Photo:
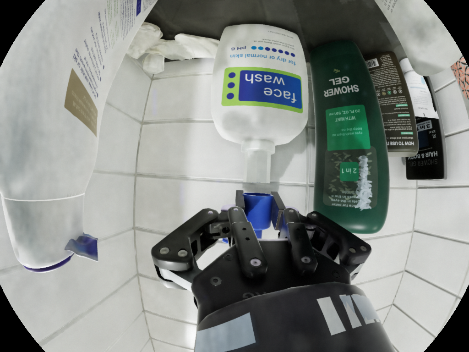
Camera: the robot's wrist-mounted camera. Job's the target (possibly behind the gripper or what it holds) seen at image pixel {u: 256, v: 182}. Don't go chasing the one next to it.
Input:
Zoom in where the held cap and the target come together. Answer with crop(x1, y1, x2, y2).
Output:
crop(210, 160, 310, 260)
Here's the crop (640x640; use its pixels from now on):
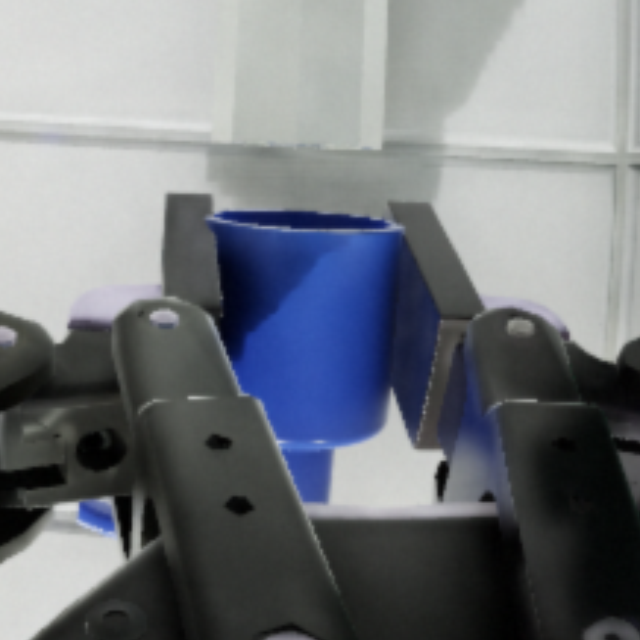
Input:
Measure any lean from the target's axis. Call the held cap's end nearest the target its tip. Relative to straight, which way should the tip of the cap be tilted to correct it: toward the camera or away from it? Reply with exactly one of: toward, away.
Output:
away
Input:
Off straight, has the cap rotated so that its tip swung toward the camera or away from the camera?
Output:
Toward the camera
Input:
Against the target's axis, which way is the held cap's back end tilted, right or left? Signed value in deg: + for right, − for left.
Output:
0
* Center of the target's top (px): (296, 145)
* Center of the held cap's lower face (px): (303, 219)
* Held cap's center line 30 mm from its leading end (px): (290, 416)
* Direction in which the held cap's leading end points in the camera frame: [0.05, -1.00, 0.00]
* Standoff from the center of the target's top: 10.8 mm
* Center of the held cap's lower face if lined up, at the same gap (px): (292, 219)
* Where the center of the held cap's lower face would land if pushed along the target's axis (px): (307, 146)
